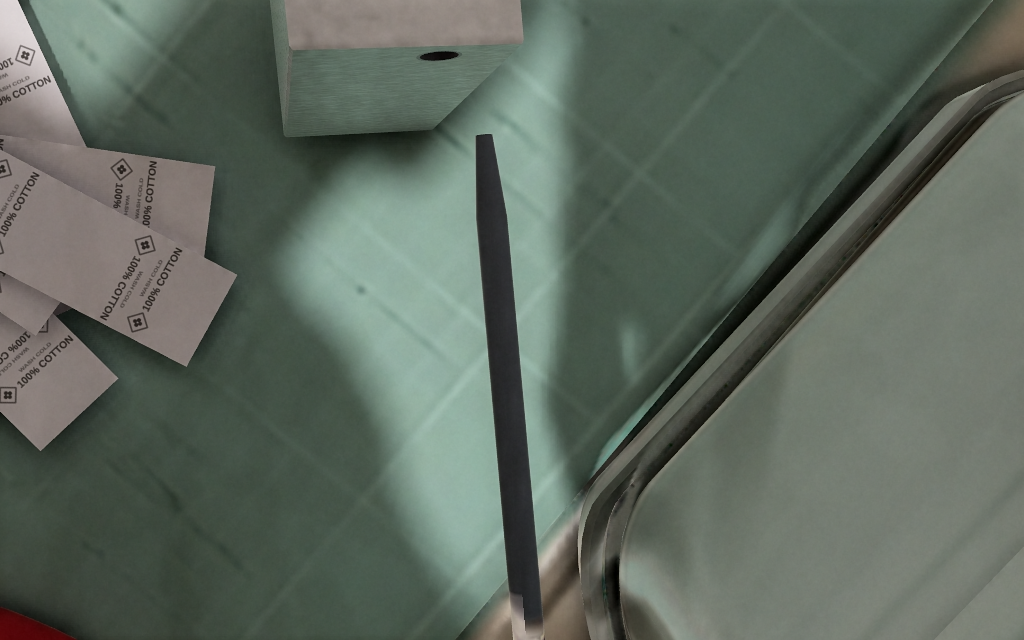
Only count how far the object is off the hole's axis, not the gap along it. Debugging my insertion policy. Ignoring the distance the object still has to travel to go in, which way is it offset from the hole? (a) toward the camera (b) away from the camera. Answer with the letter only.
a
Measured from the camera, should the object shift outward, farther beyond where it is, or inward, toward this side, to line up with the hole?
Outward
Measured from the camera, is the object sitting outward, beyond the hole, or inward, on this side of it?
Inward
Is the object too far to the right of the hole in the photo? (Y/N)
Y
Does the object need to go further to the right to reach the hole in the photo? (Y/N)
N
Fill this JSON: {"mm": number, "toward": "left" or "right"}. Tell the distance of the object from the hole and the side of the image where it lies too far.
{"mm": 5, "toward": "right"}
